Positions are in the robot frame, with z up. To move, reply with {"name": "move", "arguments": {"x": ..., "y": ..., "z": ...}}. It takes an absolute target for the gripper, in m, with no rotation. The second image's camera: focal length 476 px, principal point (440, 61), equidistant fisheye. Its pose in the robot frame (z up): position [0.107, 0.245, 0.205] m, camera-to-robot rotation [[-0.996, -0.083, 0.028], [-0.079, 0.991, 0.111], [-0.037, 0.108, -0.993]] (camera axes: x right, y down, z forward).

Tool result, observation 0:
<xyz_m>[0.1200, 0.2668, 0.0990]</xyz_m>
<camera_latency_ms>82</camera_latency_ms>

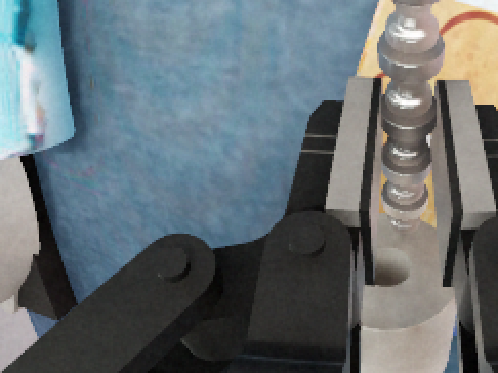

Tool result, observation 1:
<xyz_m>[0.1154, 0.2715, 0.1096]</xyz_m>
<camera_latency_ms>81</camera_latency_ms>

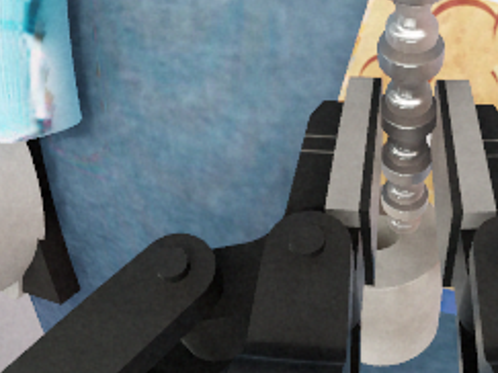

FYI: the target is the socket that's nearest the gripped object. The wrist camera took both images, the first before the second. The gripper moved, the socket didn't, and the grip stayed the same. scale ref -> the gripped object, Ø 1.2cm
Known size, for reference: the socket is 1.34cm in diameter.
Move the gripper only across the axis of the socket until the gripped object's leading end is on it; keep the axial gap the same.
{"name": "move", "arguments": {"x": 0.1230, "y": 0.2720, "z": 0.1109}}
